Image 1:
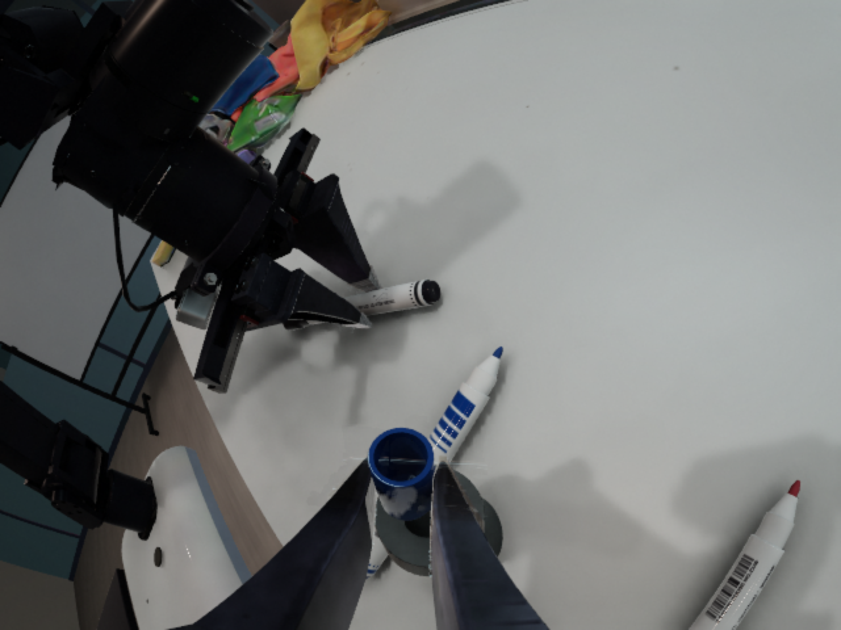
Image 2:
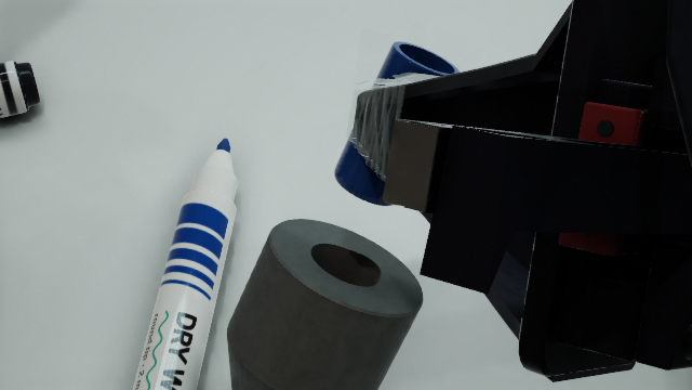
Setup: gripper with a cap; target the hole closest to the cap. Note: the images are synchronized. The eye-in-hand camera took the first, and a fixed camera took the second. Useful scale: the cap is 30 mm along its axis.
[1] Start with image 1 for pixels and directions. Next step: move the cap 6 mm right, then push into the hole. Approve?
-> Yes. It's already straight, so go ahead.
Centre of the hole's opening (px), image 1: [429, 514]
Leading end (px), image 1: [409, 497]
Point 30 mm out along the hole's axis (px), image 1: [429, 485]
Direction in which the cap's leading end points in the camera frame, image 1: [0.02, 0.68, 0.74]
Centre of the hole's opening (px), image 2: [348, 264]
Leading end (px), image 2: [367, 188]
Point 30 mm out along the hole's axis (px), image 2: [405, 146]
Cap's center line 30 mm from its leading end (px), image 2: [428, 61]
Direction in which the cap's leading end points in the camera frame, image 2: [-0.40, 0.84, 0.36]
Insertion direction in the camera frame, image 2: [-0.40, 0.84, 0.36]
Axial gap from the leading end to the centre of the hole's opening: 20 mm
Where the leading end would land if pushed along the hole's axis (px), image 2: [330, 265]
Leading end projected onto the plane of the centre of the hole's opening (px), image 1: [412, 514]
